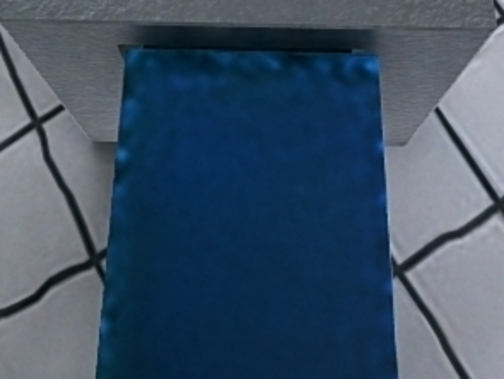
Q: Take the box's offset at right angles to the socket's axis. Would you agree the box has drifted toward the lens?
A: Yes
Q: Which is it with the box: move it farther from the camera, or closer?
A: Move it farther from the camera, 4.1 mm.
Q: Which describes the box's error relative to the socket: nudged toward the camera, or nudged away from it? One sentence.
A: It's nudged toward the camera.
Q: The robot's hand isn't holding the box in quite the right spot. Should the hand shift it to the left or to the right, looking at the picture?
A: It should shift it to the left.
